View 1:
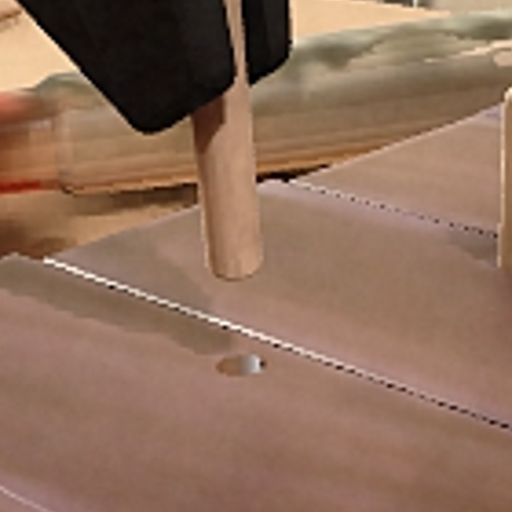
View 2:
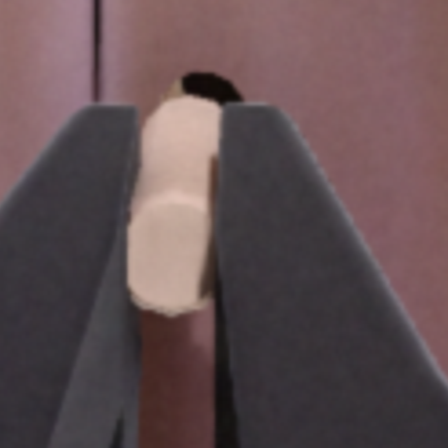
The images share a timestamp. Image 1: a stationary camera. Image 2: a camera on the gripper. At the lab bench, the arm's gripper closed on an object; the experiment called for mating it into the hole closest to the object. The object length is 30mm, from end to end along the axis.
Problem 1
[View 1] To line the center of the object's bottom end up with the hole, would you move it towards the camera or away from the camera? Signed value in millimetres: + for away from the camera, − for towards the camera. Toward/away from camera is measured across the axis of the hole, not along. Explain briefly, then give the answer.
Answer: View 1: leading end at (235, 269), hole at (240, 365)
View 2: leading end at (189, 143), hole at (201, 115)
Let g be the gap along the axis, d the offset away from view 1's camera, and s the offset to the right in view 1
s ≈ 0.2 mm
In view 1 it looks 9.4 mm out along the axis: 0.92 g + 0.38 d = 9.4
In view 2 it looks 1.7 mm out along the axis: 0.24 g + 0.93 d - 0.28 s = 1.7
Solving: g = 10.6 mm, d = -0.8 mm
So: +0.8

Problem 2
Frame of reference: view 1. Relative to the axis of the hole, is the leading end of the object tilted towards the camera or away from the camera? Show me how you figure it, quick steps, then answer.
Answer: If it were straight, the object would be seen about 71° from end-on
It's seen about 65° from end-on
Its back end leans 71 - 65 = 6° towards the camera, so its leading end points away from the camera
So: away

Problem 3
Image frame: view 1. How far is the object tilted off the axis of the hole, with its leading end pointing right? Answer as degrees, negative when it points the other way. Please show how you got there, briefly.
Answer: Leading end at (235, 269)
10 mm back along its center line: (226, 170)
If it were straight, that would be at (227, 167)
The difference has a component of 1.5 px left
At about 10.31 px/mm, that's 1.5 / 10.31 = 0.1 mm
Its back end leans asin(0.1 / 10) = 1° that way, so its leading end points right
So: +1

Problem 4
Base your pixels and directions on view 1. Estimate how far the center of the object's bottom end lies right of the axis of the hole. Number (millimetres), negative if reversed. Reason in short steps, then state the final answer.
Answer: Leading end at (235, 269), hole at (240, 365)
Gap along the axis ≈ 10.5 mm
Pushed straight in, it lands at (243, 368)
Its miss has a component of 2.2 px right
Scale that way ≈ 9.45 px/mm
Offset = 2.2 / 9.45 = 0.2 mm
So: +0.2
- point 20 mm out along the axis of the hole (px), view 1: (225, 170)
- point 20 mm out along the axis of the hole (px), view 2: (164, 199)
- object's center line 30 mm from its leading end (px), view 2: (172, 255)
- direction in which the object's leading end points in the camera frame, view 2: [-0.06, 0.00, 1.00]
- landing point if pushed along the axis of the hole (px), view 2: (207, 103)

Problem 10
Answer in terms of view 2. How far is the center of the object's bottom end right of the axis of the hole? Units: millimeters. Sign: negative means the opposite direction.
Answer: +0.3

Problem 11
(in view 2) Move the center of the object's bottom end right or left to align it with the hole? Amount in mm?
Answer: left, 0.3 mm
